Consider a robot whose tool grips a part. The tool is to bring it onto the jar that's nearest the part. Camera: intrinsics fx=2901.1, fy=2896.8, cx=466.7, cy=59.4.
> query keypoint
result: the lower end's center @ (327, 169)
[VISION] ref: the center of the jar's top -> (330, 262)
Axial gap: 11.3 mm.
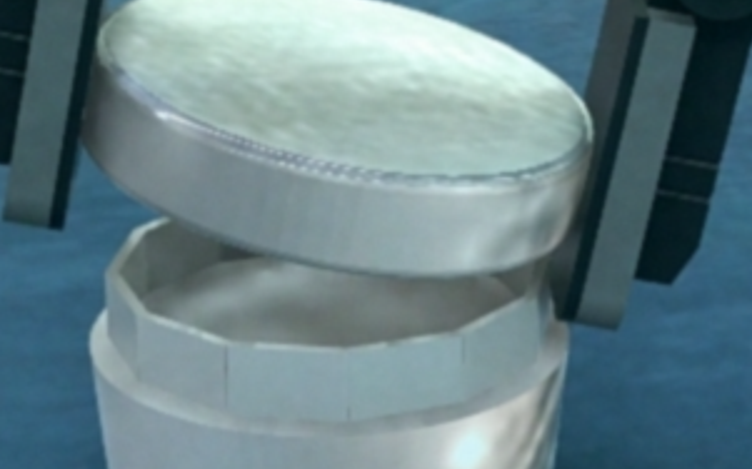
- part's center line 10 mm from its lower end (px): (345, 87)
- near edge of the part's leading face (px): (327, 274)
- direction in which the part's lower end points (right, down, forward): [-0.21, 0.92, 0.33]
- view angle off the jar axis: 68 degrees
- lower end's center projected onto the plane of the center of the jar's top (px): (329, 263)

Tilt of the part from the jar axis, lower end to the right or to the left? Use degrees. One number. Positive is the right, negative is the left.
-12

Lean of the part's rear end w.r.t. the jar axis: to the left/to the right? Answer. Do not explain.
right

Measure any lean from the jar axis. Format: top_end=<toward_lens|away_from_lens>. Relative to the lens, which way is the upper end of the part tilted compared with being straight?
top_end=toward_lens

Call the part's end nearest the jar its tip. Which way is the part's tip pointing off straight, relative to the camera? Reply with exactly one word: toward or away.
away

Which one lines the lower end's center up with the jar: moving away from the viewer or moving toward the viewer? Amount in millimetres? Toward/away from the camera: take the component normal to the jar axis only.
0.2 mm away
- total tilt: 12 degrees
